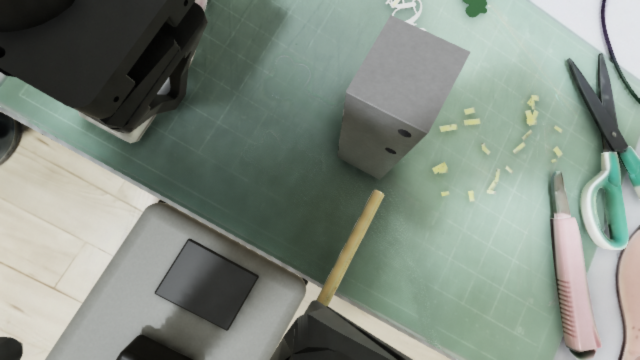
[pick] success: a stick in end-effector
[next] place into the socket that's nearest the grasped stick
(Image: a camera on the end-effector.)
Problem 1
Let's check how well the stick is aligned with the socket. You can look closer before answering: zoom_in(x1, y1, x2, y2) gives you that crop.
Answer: zoom_in(300, 120, 470, 290)
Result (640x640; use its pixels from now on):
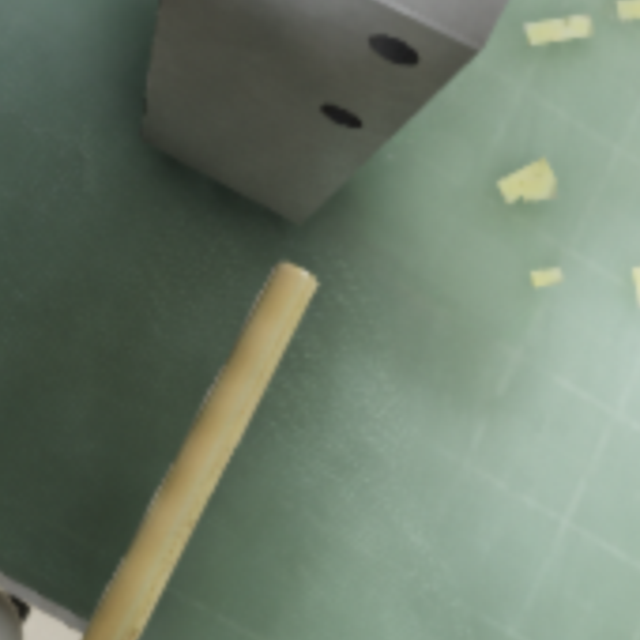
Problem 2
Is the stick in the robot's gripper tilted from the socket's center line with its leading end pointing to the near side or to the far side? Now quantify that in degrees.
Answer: Far side, 1°
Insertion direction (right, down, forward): [0.49, -0.86, 0.14]
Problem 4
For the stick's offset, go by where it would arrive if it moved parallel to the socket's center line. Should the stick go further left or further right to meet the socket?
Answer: left
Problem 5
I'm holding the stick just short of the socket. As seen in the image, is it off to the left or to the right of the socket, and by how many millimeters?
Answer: To the right, 2.3 mm
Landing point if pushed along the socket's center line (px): [397, 84]
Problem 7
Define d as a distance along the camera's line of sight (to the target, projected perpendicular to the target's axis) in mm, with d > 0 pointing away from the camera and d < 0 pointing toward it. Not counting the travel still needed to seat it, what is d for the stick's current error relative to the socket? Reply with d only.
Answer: 8.4
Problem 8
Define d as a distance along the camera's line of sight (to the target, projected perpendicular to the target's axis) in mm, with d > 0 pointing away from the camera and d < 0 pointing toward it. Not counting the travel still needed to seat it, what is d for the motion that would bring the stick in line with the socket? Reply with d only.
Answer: -8.4
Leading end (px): [298, 271]
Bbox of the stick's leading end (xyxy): [277, 260, 318, 282]
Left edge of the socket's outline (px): [368, 38]
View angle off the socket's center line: 66°
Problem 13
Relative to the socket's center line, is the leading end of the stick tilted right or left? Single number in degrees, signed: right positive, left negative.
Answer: -1
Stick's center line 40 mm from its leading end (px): [136, 584]
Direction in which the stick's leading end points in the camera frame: [0.48, -0.86, 0.17]
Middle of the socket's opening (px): [393, 50]
